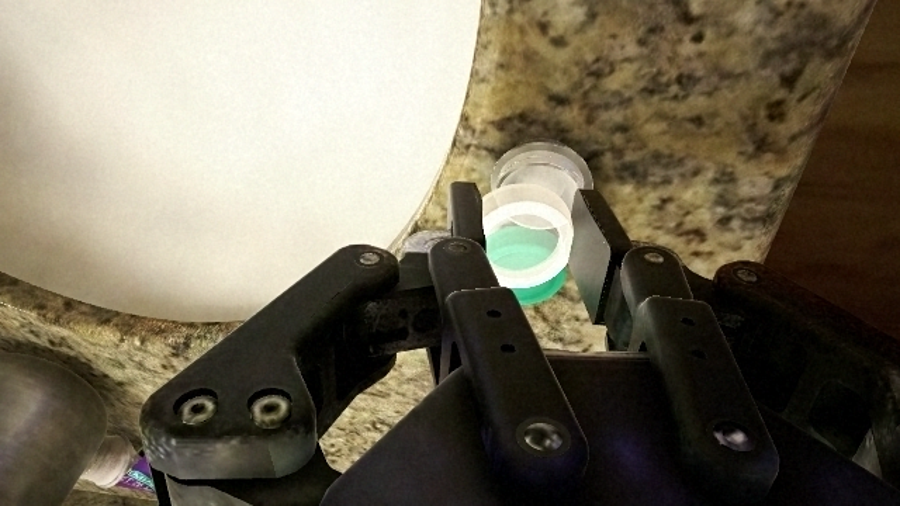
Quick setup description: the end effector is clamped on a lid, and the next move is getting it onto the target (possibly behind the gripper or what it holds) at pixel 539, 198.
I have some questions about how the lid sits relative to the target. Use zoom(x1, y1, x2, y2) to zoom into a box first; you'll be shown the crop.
zoom(430, 120, 670, 360)
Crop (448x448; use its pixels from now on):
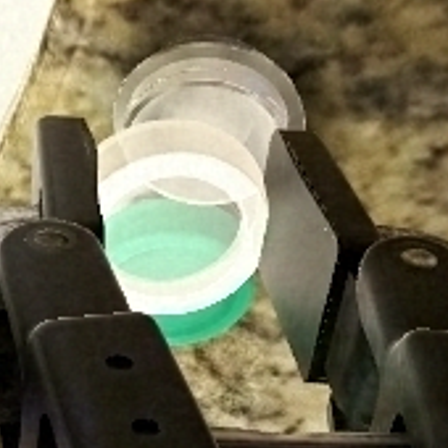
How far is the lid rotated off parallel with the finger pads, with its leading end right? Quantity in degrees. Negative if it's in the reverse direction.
0
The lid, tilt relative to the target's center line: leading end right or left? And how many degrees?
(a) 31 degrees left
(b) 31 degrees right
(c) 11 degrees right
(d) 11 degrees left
d
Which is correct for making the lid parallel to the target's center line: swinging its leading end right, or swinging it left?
right
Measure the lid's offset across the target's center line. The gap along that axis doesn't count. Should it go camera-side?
Yes.
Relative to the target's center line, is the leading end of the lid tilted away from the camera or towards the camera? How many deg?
away, 11 degrees
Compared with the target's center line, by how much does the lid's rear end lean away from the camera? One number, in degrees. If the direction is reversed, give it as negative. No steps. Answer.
-11
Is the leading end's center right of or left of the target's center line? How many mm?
left, 5.3 mm
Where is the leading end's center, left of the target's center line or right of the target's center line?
left
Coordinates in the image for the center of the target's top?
(204, 146)
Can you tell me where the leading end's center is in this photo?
(164, 207)
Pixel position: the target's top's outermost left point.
(121, 138)
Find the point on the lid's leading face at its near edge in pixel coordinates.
(168, 118)
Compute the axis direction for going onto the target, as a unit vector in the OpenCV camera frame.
[0.16, -0.71, 0.69]
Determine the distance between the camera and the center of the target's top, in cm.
19.1 cm
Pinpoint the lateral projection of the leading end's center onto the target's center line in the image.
(198, 204)
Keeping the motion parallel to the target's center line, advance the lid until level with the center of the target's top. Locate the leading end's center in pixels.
(171, 149)
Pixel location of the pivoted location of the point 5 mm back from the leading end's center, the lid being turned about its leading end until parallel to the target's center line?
(161, 229)
